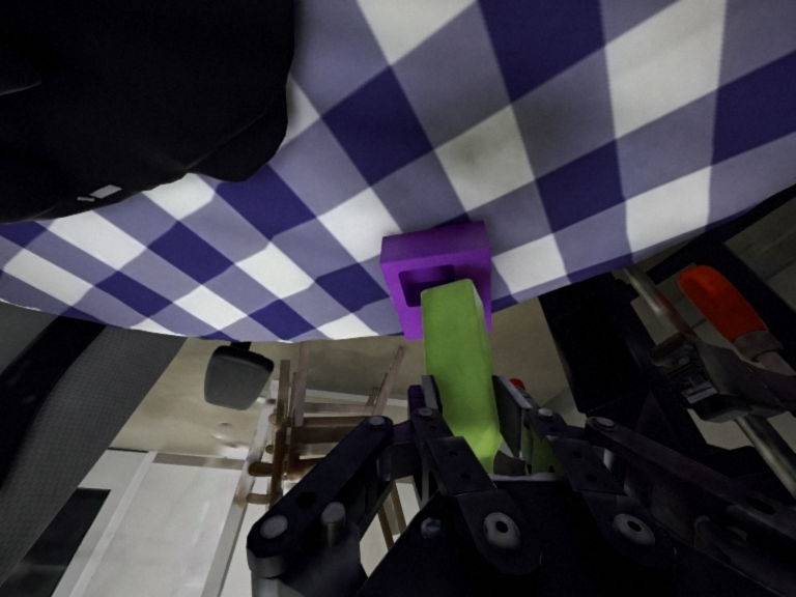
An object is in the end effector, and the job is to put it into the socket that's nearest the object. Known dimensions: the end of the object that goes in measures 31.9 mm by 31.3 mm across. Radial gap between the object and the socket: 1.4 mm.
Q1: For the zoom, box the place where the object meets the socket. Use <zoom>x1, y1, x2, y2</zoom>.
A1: <zoom>280, 170, 590, 480</zoom>
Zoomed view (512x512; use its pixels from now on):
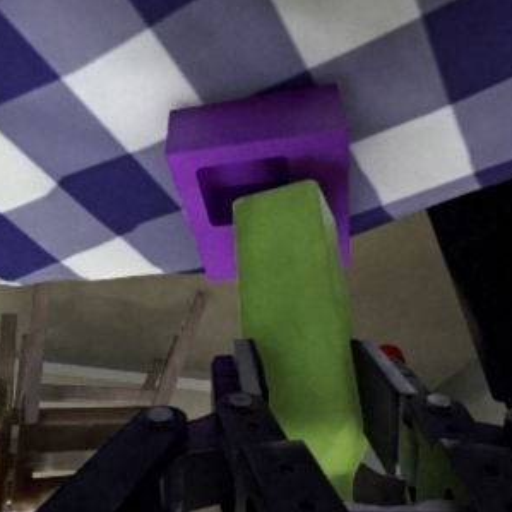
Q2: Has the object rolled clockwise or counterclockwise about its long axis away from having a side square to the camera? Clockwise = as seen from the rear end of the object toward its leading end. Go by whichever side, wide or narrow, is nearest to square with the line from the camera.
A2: Counterclockwise
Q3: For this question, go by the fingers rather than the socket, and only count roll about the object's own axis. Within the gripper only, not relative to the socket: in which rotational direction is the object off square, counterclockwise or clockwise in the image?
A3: Counterclockwise
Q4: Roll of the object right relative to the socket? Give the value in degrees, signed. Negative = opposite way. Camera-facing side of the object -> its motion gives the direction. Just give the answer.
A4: -13
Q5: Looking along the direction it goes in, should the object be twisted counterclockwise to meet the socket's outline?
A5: No.
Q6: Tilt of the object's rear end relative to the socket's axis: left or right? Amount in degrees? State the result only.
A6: Right, 1°
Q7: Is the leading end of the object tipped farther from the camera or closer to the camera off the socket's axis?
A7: Closer
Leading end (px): [283, 206]
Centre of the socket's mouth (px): [246, 193]
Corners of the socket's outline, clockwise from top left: [193, 168], [287, 155], [294, 217], [211, 227]
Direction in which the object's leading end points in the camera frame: [-0.02, -0.85, 0.52]
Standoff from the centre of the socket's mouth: 6.7 mm
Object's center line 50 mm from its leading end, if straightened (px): [297, 322]
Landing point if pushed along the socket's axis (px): [282, 194]
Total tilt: 11°
